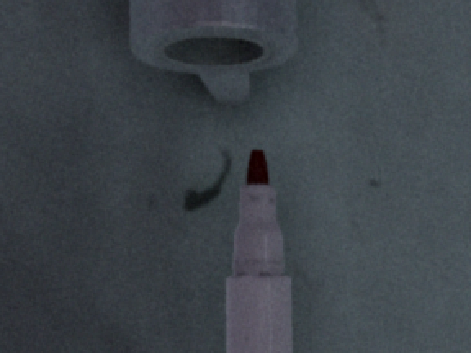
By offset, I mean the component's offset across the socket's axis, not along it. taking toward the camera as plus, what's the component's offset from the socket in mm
+2 mm
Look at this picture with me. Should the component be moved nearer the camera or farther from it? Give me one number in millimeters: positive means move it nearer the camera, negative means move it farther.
-2 mm
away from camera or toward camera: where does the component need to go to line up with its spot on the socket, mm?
away from camera, 2 mm
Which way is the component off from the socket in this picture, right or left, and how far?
Right, 6 mm
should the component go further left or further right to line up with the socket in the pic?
further left
